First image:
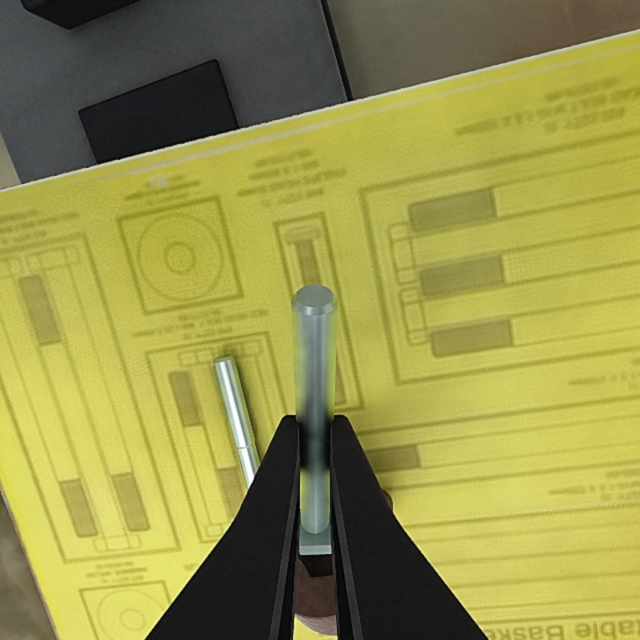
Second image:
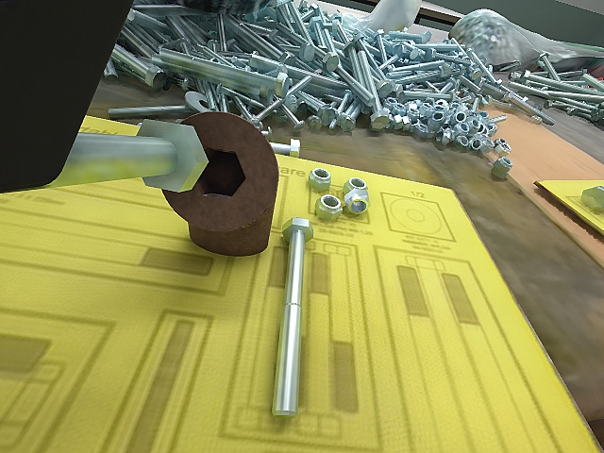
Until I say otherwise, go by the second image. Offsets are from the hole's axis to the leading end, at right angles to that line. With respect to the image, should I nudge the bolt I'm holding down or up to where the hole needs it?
down
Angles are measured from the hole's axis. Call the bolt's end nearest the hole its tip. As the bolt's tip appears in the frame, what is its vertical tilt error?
Tip tilted up
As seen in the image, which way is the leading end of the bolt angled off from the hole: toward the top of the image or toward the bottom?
top
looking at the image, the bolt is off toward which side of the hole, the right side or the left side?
the left side
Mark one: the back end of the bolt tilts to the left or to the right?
left
